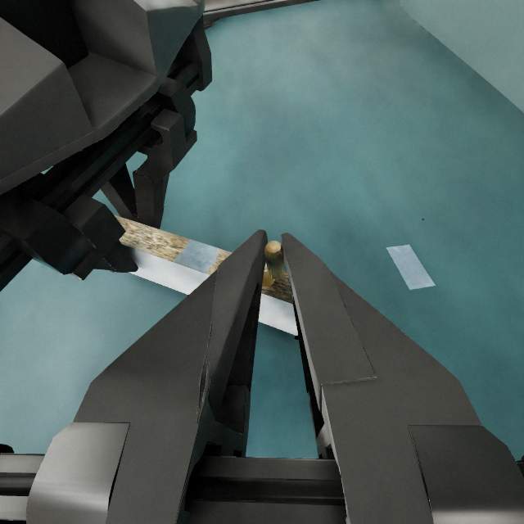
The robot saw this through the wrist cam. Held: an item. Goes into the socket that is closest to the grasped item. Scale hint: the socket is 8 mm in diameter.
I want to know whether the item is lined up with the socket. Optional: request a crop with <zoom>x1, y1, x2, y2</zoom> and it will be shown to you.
<zoom>210, 200, 310, 300</zoom>
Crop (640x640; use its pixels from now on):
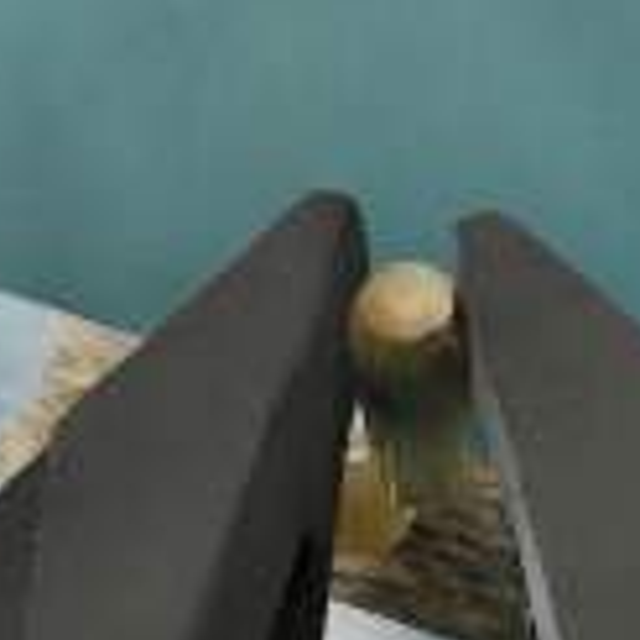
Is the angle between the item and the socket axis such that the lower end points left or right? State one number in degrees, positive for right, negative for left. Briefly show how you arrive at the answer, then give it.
Lower end at (424, 477)
20 mm back along its center line: (410, 337)
If it were straight, that would be at (416, 338)
The difference has a component of 5.8 px left
At about 15.15 px/mm, that's 5.8 / 15.15 = 0.4 mm
Its upper end leans asin(0.4 / 20) = 1° that way, so its lower end points right
Final answer: +1
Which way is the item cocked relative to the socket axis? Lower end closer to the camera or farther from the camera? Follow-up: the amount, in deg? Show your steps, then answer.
If it were straight, the item would be seen about 27° from end-on
It's seen about 27° from end-on
Its upper end leans 27 - 27 = 0°
Final answer: 0°
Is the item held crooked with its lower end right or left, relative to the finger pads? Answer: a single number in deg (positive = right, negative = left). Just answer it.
0
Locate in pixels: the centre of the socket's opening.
(361, 508)
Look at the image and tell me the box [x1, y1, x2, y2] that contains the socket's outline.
[309, 461, 414, 556]
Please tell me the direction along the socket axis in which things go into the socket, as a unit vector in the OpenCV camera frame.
[0.07, 0.49, 0.87]
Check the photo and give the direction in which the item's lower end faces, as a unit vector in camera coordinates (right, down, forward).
[0.09, 0.50, 0.86]
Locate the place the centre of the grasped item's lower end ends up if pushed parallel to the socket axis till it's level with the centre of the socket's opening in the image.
(424, 487)
